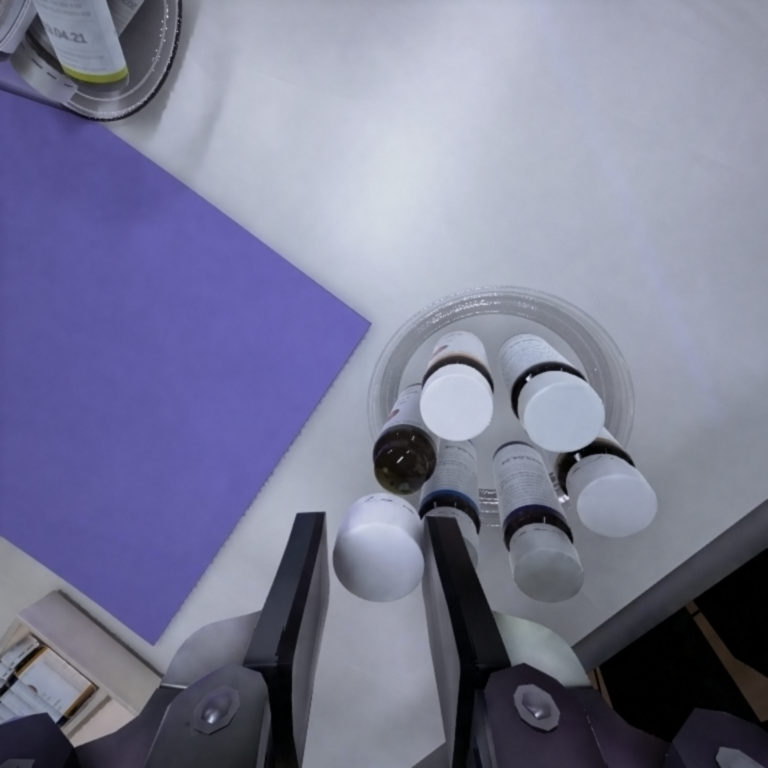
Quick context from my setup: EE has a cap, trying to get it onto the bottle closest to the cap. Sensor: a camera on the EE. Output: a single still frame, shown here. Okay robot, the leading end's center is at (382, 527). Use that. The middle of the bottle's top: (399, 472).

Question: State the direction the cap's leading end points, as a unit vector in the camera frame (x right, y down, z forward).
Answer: [0.07, -0.25, 0.97]

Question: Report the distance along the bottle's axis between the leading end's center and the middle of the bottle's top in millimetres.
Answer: 31.4 mm

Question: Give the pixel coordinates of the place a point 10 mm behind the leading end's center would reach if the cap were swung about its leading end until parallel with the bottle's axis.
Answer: (373, 555)

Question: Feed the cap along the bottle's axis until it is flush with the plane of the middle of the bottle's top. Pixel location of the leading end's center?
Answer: (401, 467)

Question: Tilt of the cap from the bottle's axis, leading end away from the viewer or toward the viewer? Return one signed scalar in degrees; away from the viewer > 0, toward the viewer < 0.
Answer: 5

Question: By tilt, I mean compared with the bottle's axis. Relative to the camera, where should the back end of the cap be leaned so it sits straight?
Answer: Away from the camera

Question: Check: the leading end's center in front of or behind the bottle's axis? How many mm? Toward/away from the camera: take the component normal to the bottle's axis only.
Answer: In front, 1.9 mm

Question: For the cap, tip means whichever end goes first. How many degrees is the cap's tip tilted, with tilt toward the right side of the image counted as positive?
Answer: -7°

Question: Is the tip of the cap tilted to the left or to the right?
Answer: The tip is tilted to the left.
